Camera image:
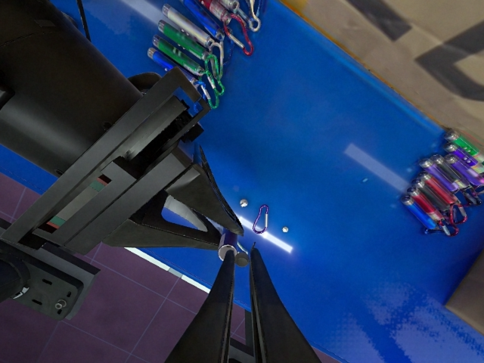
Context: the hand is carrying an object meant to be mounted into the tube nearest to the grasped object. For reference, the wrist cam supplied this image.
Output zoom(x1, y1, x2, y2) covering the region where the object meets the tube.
zoom(200, 180, 300, 280)
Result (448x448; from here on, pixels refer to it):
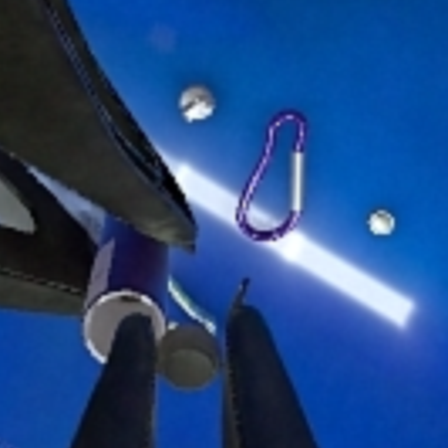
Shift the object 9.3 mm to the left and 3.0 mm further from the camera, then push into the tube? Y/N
No. Tilt the object's tail end 9° nearer to the camera, pivoting on its leading end. Then make that move, and guide it straight in.
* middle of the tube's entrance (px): (124, 329)
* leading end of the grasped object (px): (188, 349)
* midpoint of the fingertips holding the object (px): (190, 339)
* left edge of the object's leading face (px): (156, 347)
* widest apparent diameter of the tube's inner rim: 73 px
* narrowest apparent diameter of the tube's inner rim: 67 px
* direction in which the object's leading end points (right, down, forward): [0.01, -0.31, 0.95]
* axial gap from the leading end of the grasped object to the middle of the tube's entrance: 8.3 mm
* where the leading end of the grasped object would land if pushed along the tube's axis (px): (188, 314)
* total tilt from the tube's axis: 9°
